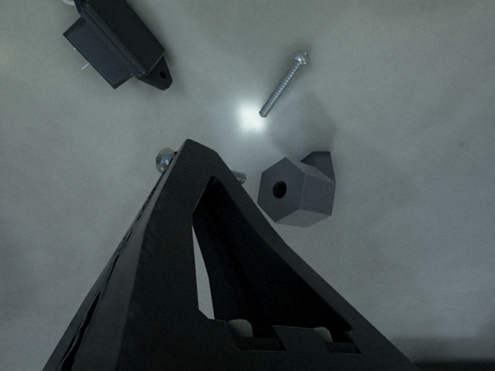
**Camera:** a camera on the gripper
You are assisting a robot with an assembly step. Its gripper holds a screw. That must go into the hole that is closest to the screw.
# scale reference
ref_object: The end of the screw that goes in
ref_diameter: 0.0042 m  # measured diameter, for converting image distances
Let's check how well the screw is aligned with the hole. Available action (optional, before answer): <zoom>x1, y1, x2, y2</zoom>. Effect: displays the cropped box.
<zoom>220, 130, 340, 250</zoom>
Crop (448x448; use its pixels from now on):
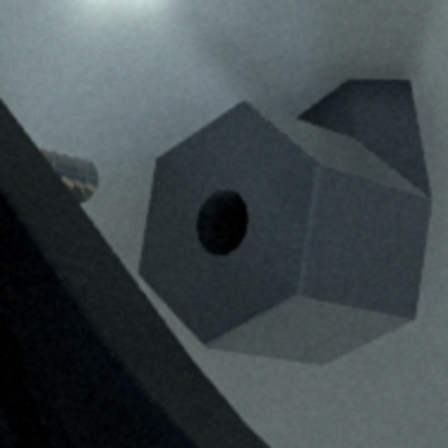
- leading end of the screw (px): (90, 183)
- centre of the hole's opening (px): (222, 222)
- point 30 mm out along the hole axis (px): (20, 172)
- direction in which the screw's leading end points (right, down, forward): [0.71, 0.15, 0.68]
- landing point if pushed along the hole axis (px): (276, 230)
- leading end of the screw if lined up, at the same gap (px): (35, 176)
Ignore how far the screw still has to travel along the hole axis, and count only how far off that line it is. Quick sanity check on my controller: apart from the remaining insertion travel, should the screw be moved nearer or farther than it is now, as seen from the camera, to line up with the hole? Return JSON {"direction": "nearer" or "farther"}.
{"direction": "farther"}
